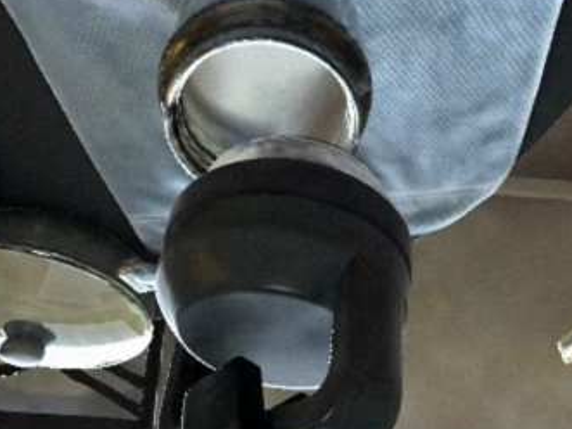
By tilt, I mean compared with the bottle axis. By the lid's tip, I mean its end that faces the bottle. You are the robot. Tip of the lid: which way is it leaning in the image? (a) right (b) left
a
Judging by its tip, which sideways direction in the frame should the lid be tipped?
Left
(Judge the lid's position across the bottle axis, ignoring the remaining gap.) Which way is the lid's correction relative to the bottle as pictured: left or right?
Left
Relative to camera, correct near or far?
Near
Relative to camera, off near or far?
Far
